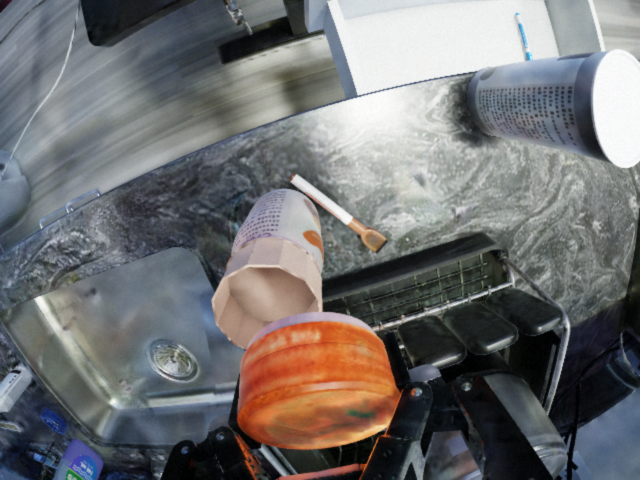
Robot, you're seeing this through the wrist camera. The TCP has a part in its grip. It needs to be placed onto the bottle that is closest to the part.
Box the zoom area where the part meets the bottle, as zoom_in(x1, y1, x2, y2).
zoom_in(150, 90, 540, 480)
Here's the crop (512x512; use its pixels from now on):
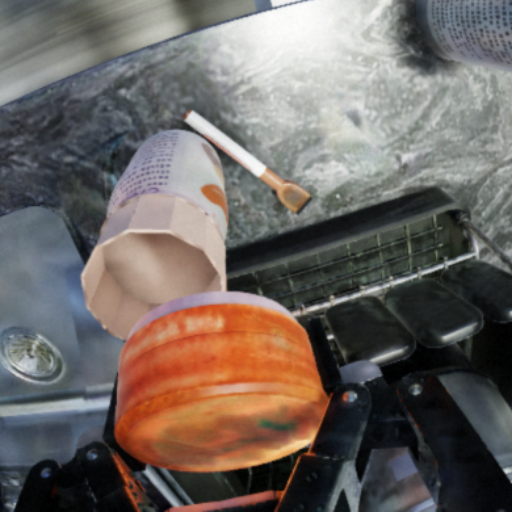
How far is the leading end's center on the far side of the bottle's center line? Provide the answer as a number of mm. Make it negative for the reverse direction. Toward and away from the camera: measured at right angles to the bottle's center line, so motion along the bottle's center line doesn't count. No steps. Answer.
2
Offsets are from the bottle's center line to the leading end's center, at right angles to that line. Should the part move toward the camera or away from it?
toward
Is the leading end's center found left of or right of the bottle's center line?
right
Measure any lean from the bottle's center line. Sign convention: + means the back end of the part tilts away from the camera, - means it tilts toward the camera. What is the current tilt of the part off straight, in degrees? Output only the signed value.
+13
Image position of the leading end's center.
[213, 348]
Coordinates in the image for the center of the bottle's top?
[152, 294]
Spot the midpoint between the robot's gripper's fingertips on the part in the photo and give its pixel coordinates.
[222, 353]
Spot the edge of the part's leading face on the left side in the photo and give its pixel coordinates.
[125, 348]
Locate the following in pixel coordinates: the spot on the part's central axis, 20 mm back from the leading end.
[219, 393]
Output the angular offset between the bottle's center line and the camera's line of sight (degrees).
36°
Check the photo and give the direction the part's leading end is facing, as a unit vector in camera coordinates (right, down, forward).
[-0.12, -0.58, 0.81]
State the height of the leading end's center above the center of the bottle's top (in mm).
30 mm
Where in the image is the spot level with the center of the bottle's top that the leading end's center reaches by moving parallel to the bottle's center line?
[213, 303]
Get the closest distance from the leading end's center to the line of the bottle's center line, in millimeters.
27 mm
